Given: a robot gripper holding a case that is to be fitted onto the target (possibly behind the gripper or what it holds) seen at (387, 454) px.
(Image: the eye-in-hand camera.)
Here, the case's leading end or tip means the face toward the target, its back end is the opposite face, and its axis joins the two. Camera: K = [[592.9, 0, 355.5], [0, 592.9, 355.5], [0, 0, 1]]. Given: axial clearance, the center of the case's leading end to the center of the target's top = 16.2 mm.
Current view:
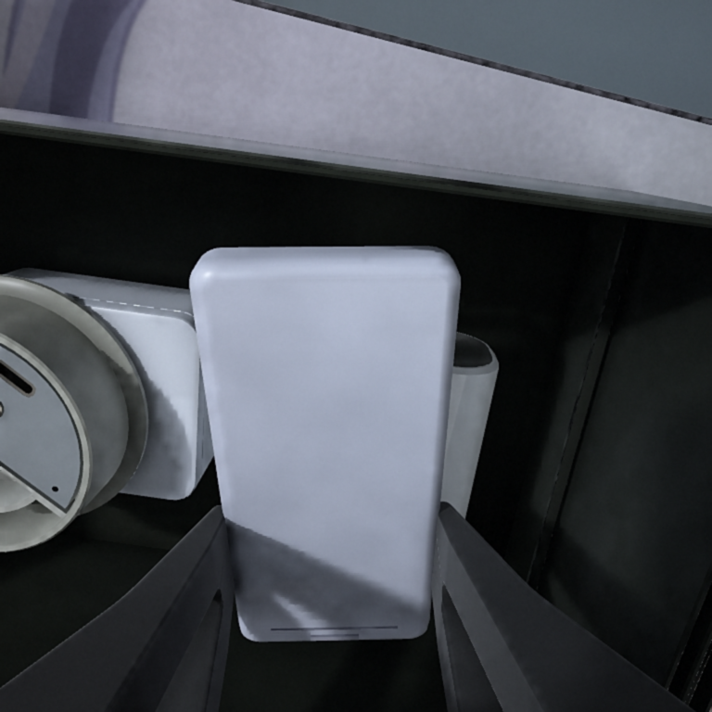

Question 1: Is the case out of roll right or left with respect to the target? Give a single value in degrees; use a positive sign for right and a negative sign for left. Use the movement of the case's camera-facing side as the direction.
-7
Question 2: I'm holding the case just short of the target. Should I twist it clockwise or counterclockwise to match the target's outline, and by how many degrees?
Clockwise, 7 degrees.
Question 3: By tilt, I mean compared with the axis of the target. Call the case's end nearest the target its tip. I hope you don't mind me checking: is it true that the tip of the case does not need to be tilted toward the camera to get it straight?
Yes
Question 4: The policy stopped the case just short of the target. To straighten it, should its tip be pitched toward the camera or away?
Its tip should be pitched away from the camera.
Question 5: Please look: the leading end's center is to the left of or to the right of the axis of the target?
left
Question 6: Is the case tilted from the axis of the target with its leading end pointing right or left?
left
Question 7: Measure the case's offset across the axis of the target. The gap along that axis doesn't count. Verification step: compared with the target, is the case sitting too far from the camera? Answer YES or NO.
NO
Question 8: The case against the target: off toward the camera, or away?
toward the camera
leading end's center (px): (331, 465)
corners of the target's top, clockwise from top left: (328, 350), (477, 371), (440, 547), (307, 528)
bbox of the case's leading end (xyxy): [192, 244, 457, 617]
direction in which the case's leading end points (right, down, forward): [-0.02, -0.49, 0.87]
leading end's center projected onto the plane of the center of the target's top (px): (338, 425)
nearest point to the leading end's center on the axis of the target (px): (386, 498)
